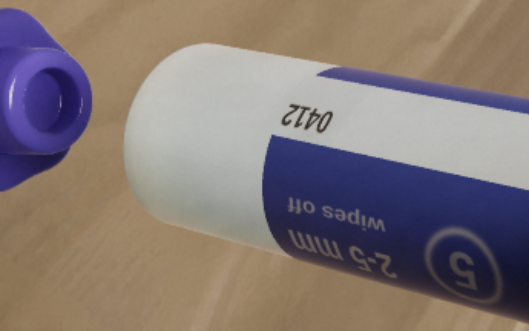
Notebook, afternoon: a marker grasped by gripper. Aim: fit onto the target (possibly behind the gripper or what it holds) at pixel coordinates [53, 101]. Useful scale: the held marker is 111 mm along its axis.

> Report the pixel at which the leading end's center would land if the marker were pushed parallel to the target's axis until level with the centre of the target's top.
[50, 128]
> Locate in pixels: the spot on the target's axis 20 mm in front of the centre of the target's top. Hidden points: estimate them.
[210, 105]
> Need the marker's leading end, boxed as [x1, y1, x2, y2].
[120, 43, 262, 224]
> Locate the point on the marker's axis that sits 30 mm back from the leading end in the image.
[462, 193]
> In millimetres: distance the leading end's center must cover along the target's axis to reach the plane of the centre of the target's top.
18.8 mm
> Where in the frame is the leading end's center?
[197, 134]
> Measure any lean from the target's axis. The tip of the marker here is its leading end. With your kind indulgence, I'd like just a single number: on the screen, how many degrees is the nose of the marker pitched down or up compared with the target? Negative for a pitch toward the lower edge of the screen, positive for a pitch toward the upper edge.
+7.9°
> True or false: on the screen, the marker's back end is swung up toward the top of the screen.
False
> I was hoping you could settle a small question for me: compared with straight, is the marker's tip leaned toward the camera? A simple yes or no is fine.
No
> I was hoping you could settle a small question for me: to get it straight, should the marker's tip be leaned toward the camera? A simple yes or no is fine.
Yes
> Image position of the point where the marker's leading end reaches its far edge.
[261, 135]
